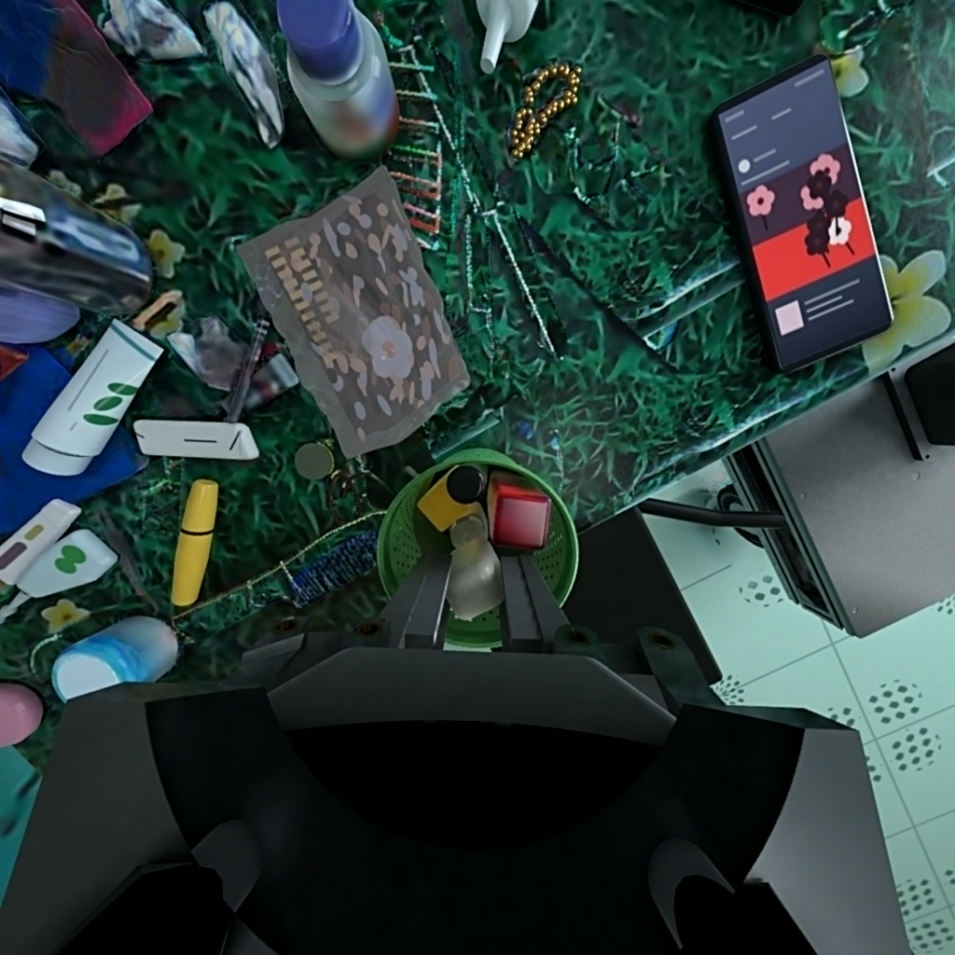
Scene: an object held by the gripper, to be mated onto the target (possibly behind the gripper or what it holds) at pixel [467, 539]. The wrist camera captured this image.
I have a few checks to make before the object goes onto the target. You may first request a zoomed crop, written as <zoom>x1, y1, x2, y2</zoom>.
<zoom>410, 510, 510, 610</zoom>
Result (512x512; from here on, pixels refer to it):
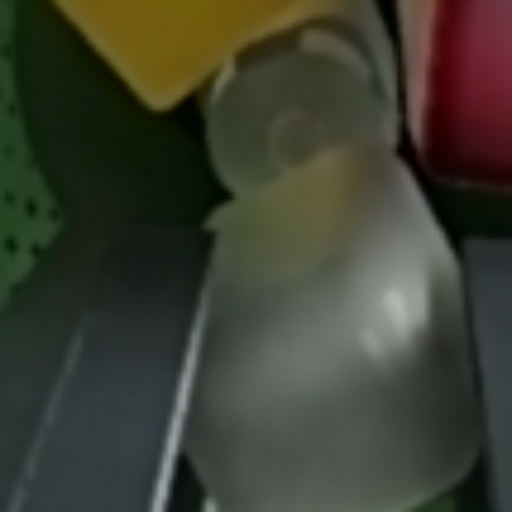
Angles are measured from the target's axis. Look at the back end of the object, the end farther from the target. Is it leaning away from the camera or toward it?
Toward it
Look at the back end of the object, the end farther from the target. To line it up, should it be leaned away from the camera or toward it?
Away
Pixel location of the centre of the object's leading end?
(330, 267)
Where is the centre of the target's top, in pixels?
(295, 152)
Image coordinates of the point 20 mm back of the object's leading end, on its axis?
(327, 354)
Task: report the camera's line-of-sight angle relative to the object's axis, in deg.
20
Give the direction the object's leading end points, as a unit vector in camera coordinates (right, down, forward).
[0.01, -0.11, 0.99]
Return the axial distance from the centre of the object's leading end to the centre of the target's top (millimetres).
32.2
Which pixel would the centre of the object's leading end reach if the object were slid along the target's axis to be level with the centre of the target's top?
(335, 151)
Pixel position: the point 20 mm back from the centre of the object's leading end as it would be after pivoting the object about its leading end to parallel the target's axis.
(326, 365)
